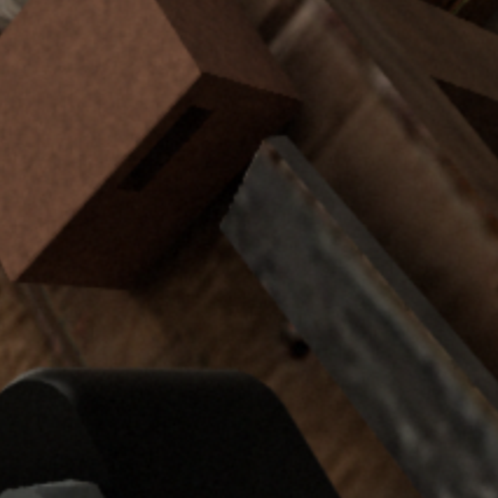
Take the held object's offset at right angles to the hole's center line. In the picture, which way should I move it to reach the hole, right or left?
left

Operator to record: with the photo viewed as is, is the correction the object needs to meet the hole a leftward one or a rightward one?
Leftward

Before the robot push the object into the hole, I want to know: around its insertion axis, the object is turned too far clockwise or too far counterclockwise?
Too far counterclockwise

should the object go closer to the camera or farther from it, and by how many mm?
farther from the camera, 1.4 mm

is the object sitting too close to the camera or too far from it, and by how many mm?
too close to the camera, 1.4 mm

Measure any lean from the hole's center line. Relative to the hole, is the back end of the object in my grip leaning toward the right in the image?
Yes

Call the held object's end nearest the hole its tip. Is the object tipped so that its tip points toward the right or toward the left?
Its tip points toward the left.

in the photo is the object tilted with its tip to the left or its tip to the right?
left
